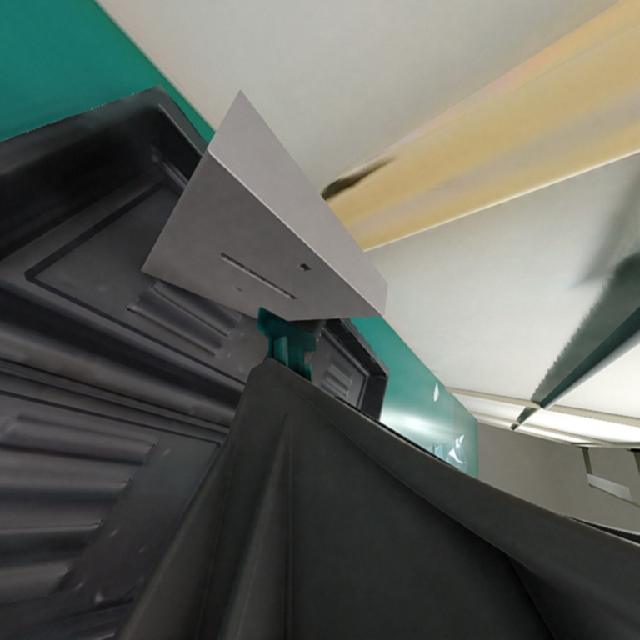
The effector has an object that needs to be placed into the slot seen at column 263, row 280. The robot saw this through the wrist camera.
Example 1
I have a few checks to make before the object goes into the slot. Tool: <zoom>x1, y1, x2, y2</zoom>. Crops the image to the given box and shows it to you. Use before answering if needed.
<zoom>160, 190, 410, 440</zoom>
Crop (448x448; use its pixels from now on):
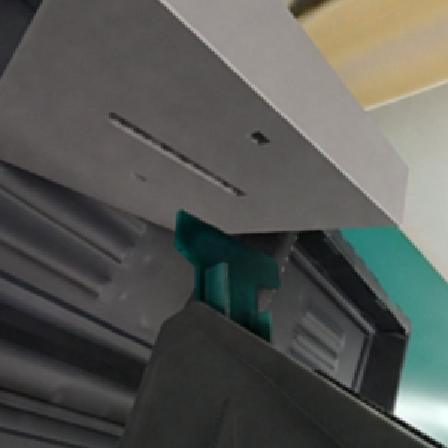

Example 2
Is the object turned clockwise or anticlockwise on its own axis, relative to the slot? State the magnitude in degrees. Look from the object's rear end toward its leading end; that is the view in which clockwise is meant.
Clockwise, 4 deg

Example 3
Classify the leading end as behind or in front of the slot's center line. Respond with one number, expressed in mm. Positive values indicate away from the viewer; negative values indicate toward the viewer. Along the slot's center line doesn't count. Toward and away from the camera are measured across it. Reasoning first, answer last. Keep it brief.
Leading end at (234, 238), slot at (185, 161)
Gap along the axis ≈ 20.3 mm
Pushed straight in, it lands at (248, 185)
Its miss has a component of 2.5 px away from the viewer
Scale that way ≈ 1.12 px/mm
Offset = 2.5 / 1.12 = 2.2 mm
Answer: 2.2

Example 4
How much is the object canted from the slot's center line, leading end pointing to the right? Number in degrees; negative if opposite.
-13

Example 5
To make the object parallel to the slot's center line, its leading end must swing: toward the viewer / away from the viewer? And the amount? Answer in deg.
Toward, 18 deg

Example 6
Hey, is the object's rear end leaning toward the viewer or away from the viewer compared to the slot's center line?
Toward
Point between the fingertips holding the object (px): (250, 347)
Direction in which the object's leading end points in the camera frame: [-0.10, -0.86, 0.49]
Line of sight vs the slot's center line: 67 deg
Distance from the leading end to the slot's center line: 22.9 mm
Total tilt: 22 deg
